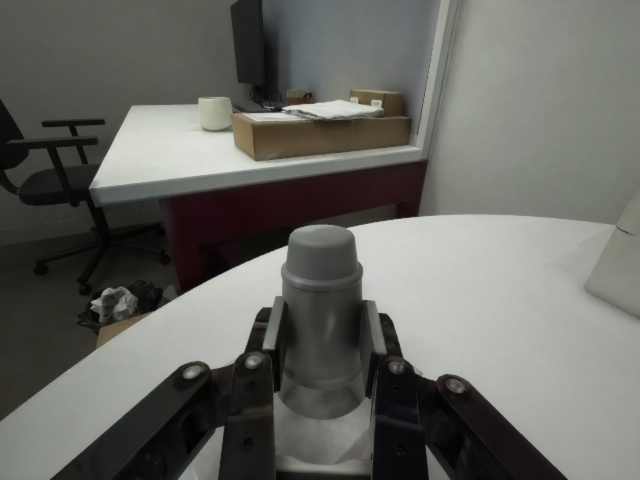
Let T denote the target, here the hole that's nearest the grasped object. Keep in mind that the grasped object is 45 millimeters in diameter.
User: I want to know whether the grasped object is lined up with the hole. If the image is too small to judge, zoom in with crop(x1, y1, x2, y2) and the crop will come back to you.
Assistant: crop(180, 130, 530, 480)
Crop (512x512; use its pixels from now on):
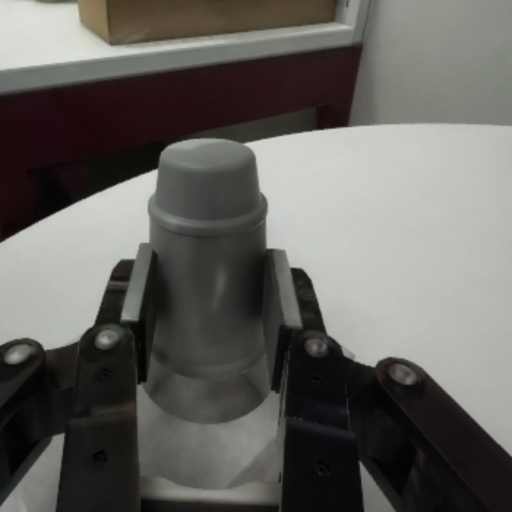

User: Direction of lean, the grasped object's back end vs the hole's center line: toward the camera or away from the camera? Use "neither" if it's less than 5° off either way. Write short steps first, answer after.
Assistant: If it were straight, the grasped object would be seen about 40° from end-on
It's seen about 49° from end-on
Its back end leans 49 - 40 = 9° away from the camera, so its bottom points toward the camera
So: away

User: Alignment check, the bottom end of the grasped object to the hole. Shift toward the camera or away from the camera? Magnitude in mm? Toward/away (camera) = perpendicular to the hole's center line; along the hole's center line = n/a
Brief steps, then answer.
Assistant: Bottom at (207, 332), hole at (207, 353)
Gap along the axis ≈ 5.5 mm
Pushed straight in, it lands at (207, 343)
Its miss has a component of 10.0 px away from the camera
Scale that way ≈ 2.39 px/mm
Offset = 10.0 / 2.39 = 4.2 mm
So: toward, 4.2 mm

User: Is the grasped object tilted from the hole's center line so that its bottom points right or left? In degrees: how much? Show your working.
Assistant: Bottom at (207, 332)
50 mm back along its center line: (209, 204)
If it were straight, that would be at (211, 217)
The difference has a component of 1.8 px left
At about 3.24 px/mm, that's 1.8 / 3.24 = 0.6 mm
Its back end leans asin(0.6 / 50) = 1° that way, so its bottom points right
So: right, 1°
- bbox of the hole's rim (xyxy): [135, 299, 278, 423]
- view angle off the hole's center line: 38°
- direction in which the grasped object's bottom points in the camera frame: [-0.01, 0.94, 0.33]
